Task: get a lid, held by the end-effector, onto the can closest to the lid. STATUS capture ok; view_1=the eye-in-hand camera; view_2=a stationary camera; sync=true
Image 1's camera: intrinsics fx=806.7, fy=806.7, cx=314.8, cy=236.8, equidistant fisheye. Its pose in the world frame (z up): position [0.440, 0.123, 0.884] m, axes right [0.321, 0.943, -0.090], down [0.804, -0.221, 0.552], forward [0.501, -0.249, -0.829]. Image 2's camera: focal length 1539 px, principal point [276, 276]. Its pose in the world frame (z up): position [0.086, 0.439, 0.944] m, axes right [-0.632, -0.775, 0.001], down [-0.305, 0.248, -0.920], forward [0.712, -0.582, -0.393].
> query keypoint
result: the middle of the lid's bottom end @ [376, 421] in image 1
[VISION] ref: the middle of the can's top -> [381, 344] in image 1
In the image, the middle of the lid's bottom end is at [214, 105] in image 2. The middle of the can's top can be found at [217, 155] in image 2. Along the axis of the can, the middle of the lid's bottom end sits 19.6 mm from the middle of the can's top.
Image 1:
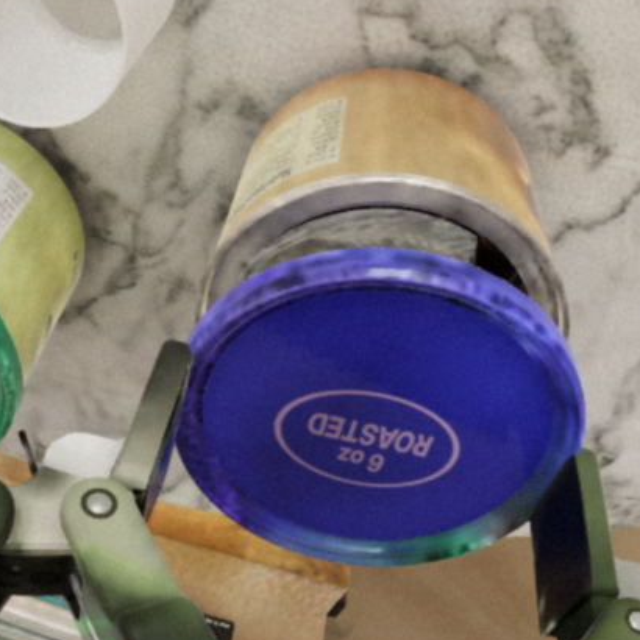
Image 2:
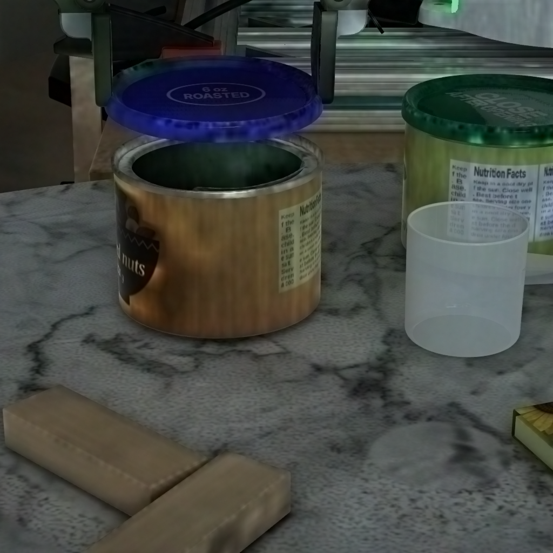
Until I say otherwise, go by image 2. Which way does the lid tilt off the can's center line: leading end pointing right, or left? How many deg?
1 degree left
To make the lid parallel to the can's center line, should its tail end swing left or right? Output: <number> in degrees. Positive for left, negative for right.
1
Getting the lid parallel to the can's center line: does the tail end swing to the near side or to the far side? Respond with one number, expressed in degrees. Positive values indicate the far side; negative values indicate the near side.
2
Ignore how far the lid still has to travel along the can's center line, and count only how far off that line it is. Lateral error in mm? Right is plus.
-1 mm
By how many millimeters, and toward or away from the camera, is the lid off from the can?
4 mm away from the camera.
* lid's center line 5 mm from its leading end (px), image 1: [376, 437]
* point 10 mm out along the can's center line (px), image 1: [380, 374]
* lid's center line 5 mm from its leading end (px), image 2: [214, 93]
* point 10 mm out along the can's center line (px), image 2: [217, 131]
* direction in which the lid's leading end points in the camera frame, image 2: [-0.02, 0.90, 0.43]
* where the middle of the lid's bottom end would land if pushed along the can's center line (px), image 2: [214, 152]
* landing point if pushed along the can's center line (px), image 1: [379, 358]
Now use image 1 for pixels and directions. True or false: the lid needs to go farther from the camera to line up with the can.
False
